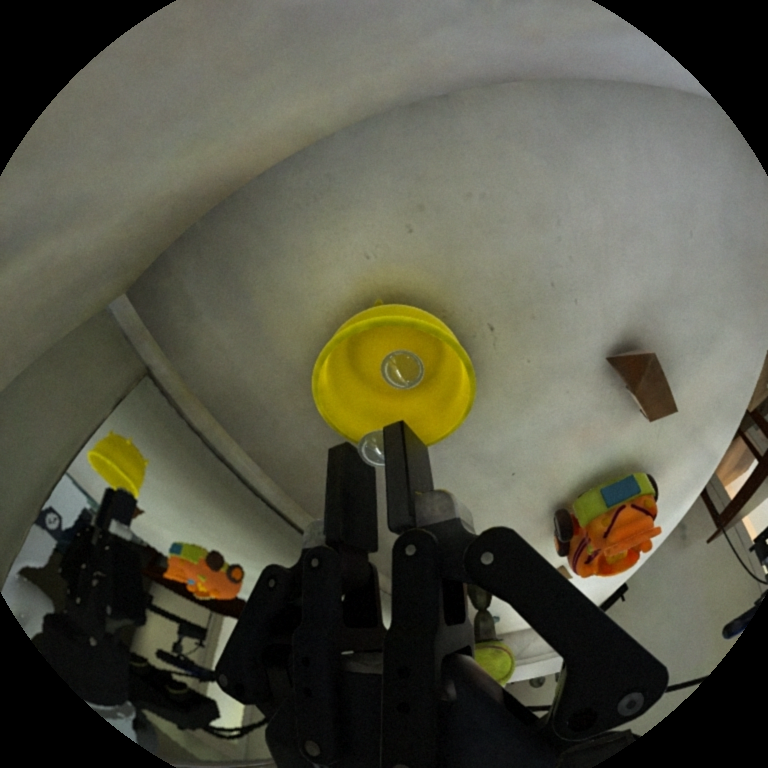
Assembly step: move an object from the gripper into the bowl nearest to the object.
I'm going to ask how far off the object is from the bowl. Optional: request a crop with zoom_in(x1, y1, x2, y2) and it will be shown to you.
zoom_in(190, 220, 510, 540)
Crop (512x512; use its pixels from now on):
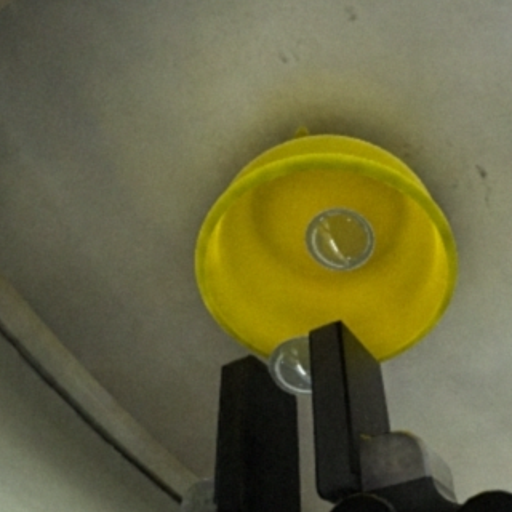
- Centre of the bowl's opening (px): (325, 283)
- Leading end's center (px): (310, 355)
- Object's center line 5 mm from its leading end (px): (310, 372)
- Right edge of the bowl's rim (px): (446, 290)
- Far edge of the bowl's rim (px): (320, 366)
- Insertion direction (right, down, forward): [0.05, -0.58, 0.81]
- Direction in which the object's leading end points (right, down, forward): [-0.02, -0.67, 0.74]
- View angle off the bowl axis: 38.3°
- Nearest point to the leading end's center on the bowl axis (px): (325, 293)
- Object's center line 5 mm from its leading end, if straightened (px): (309, 370)
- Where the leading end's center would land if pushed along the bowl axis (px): (310, 345)
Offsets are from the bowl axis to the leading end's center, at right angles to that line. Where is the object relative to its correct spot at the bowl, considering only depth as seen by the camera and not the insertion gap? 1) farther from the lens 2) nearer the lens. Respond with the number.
1
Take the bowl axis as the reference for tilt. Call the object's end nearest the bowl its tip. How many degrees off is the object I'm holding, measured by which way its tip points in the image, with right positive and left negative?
-4.0°
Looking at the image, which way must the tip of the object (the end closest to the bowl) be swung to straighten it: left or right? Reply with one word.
right
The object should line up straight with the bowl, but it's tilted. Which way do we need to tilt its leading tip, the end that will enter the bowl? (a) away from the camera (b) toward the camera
a
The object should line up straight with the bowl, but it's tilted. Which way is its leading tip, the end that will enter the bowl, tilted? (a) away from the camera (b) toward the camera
b
